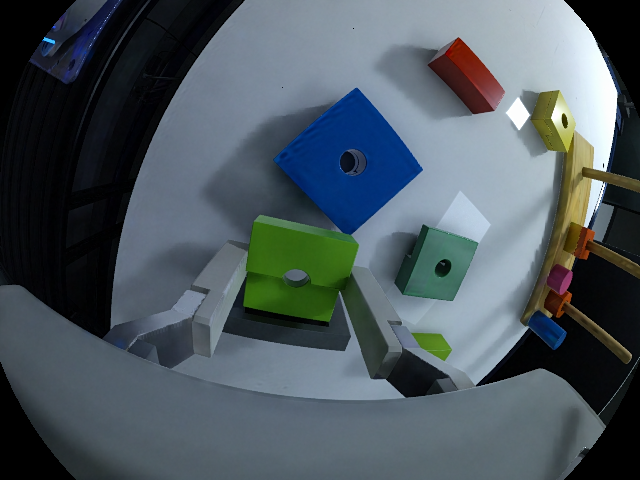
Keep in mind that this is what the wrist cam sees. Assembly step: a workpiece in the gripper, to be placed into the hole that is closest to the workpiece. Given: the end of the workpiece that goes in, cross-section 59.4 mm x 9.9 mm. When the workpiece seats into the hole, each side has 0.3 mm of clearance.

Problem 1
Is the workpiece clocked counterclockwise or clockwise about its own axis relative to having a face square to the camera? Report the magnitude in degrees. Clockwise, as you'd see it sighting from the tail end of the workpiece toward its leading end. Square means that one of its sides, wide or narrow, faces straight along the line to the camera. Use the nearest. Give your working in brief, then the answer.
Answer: Across its leading end, its midline runs from [244, 302] to [328, 317]
Square to the camera, that would run from [245, 300] to [329, 320]
So it's rolled about 5° counterclockwise
=> Counterclockwise, 5 degrees
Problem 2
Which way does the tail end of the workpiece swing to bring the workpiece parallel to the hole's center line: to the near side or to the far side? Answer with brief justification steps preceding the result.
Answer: Leading end at [286, 311]
50 mm back along its center line: [302, 242]
If it were straight, that would be at [301, 243]
The difference has a component of 1.4 px to the far side
At about 0.55 px/mm, that's 1.4 / 0.55 = 2.5 mm
Its tail end leans asin(2.5 / 50) = 3° that way, so its leading end points to the near side
=> Near side
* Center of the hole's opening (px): [286, 316]
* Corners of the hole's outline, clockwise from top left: [245, 303], [327, 317], [329, 326], [242, 312]
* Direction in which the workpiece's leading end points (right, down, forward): [-0.24, 0.94, 0.25]
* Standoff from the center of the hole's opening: 4.2 mm
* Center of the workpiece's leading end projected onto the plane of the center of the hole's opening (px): [285, 315]
